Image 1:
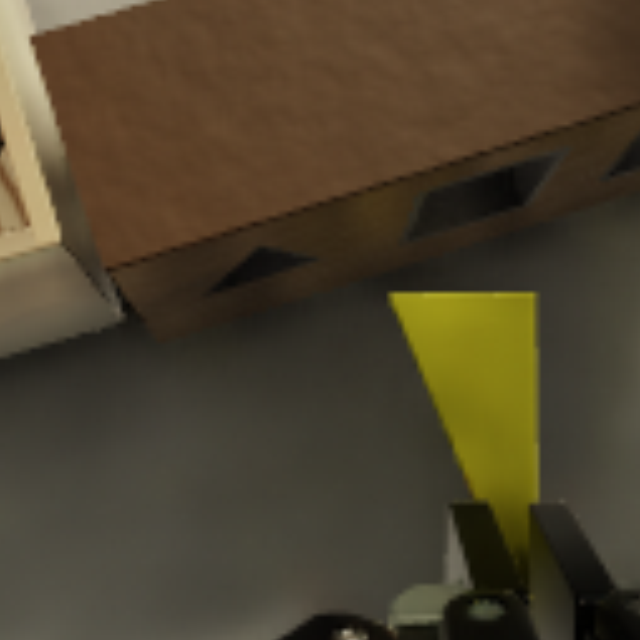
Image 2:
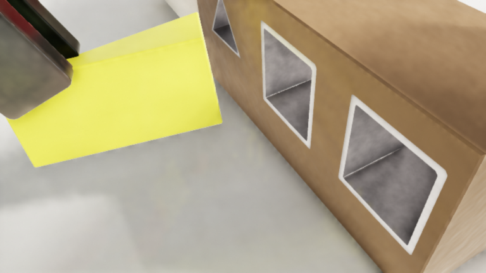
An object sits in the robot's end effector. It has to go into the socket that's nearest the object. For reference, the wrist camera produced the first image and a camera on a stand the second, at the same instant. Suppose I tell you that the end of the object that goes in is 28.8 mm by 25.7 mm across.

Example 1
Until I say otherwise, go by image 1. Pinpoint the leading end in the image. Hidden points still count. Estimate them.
(463, 305)
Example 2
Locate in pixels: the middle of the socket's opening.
(479, 199)
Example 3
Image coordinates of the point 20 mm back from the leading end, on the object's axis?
(462, 412)
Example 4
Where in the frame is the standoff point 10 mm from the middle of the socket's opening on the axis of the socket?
(495, 246)
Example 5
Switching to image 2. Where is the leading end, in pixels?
(210, 66)
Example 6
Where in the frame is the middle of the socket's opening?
(285, 85)
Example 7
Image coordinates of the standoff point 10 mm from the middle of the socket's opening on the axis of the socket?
(259, 96)
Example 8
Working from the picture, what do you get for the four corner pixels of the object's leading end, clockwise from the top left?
(197, 11), (215, 88), (223, 123), (203, 37)
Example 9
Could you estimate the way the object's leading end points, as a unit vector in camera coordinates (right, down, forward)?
[0.98, -0.22, 0.03]
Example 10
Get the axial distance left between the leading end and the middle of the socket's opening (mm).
20.7
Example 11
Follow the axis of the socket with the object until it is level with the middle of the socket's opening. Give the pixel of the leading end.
(266, 46)
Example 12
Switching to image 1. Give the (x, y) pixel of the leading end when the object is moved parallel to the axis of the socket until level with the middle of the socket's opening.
(428, 202)
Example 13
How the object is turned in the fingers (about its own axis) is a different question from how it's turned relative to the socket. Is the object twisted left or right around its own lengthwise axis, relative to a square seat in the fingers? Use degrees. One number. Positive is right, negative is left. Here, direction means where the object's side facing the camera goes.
-8
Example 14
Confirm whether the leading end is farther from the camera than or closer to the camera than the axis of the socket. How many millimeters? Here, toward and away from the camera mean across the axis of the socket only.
11.5 mm closer
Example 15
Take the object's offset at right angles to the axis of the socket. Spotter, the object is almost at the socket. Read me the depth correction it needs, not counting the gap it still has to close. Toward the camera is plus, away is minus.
-11.5 mm
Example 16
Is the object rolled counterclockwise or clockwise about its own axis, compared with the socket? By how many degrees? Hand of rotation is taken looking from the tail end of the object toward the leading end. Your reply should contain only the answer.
12 degrees counterclockwise
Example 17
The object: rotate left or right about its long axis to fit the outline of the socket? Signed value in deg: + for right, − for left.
12
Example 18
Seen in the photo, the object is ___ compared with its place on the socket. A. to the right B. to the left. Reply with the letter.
B
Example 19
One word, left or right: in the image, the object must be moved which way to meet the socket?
right
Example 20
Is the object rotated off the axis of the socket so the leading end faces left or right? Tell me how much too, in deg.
19 degrees right
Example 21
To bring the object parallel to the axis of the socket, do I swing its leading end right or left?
Left
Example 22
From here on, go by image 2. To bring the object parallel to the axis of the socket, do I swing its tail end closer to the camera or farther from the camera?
Closer
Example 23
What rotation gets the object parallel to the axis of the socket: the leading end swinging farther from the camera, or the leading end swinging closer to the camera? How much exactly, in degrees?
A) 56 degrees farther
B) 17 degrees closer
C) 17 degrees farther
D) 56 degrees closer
C
